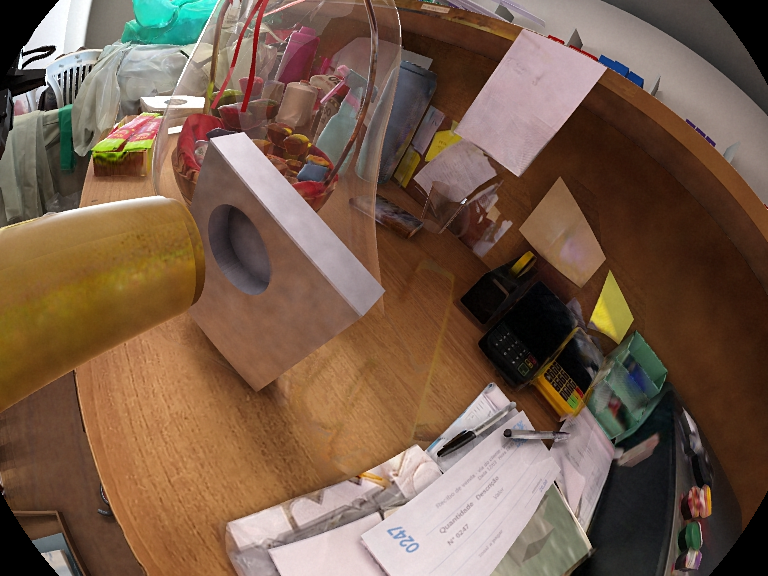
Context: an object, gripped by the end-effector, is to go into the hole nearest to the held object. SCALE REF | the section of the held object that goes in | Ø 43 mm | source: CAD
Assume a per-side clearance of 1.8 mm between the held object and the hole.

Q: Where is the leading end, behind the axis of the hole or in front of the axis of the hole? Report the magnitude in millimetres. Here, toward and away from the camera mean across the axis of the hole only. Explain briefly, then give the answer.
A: Leading end at (173, 254), hole at (236, 251)
Gap along the axis ≈ 35.1 mm
Pushed straight in, it lands at (241, 220)
Its miss has a component of 17.9 px toward the viewer
Scale that way ≈ 1.19 px/mm
Offset = 17.9 / 1.19 = 15.0 mm
Final answer: in front, 15.0 mm
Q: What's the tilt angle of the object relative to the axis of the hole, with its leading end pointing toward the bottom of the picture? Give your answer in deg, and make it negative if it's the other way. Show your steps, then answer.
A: Leading end at (173, 254)
30 mm back along its center line: (101, 276)
If it were straight, that would be at (104, 294)
The difference has a component of 15.7 px toward the top of the picture
At about 3.11 px/mm, that's 15.7 / 3.11 = 5.0 mm
Its back end leans asin(5.0 / 30) = 10° that way, so its leading end points toward the bottom of the picture
Final answer: +10
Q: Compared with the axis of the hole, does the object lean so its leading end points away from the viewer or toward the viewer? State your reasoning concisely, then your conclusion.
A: If it were straight, the object would be seen about 70° from end-on
It's seen about 59° from end-on
Its back end leans 70 - 59 = 11° toward the viewer, so its leading end points away from the viewer
Final answer: away
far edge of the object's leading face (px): (152, 266)
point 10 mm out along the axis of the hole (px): (220, 260)
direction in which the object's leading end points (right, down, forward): [0.32, -0.29, 0.90]
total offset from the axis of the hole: 19.0 mm
